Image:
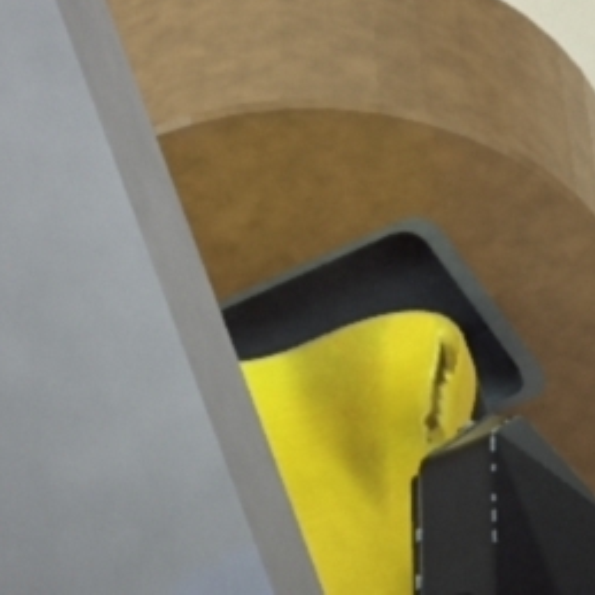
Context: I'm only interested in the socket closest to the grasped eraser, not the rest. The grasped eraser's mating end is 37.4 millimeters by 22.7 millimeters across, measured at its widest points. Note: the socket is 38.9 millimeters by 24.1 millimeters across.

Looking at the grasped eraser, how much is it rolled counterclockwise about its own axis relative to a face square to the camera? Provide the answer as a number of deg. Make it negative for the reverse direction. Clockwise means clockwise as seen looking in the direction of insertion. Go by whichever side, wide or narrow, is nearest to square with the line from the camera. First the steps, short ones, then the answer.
Across its leading end, its midline runs from (147, 466) to (458, 379)
Square to the camera, that would run from (140, 440) to (464, 406)
So it's rolled about 12° counterclockwise
=> 12
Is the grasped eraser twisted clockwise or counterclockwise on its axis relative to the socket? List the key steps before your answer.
Across its leading end, its midline runs from (147, 466) to (458, 379)
Matched to the socket, that would run from (161, 490) to (445, 354)
So it's rolled about 12° clockwise
=> Clockwise
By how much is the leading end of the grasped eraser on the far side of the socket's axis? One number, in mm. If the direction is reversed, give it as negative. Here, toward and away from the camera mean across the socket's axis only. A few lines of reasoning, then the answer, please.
Leading end at (302, 423), socket at (300, 383)
Gap along the axis ≈ 6.1 mm
Pushed straight in, it lands at (300, 382)
Its miss has a component of 0.8 px closer to the camera
Scale that way ≈ 7.74 px/mm
Offset = 0.8 / 7.74 = 0.1 mm
=> -0.1
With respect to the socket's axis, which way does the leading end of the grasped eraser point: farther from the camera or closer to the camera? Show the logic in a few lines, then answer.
Leading end at (302, 423)
20 mm back along its center line: (316, 554)
If it were straight, that would be at (310, 563)
The difference has a component of 8.8 px closer to the camera
At about 7.86 px/mm, that's 8.8 / 7.86 = 1.1 mm
Its back end leans asin(1.1 / 20) = 3° that way, so its leading end points farther from the camera
=> Farther
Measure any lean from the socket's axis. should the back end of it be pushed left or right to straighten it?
left
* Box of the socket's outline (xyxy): [67, 222, 531, 536]
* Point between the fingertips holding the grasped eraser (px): (274, 516)
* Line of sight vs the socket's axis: 41°
